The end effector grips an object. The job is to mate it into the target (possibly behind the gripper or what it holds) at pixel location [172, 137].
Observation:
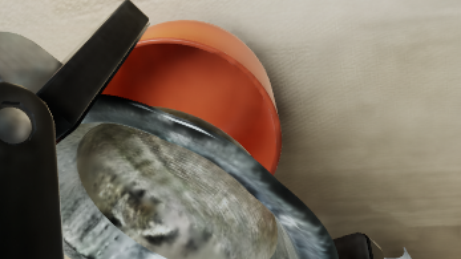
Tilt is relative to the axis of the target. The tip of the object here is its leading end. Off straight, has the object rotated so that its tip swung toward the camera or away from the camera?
Toward the camera
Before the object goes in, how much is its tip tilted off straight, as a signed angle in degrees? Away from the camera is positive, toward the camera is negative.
-15°
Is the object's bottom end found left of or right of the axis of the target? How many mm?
Right, 7 mm
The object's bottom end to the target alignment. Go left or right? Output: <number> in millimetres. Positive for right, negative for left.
-7
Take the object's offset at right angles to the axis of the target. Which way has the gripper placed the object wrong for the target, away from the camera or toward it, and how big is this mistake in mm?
Toward the camera, 3 mm.
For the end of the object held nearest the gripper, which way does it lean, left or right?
left
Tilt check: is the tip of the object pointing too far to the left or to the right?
right
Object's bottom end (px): (186, 160)
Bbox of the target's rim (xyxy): [79, 44, 276, 216]
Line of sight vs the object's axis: 52°
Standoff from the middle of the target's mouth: 14 mm
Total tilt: 17°
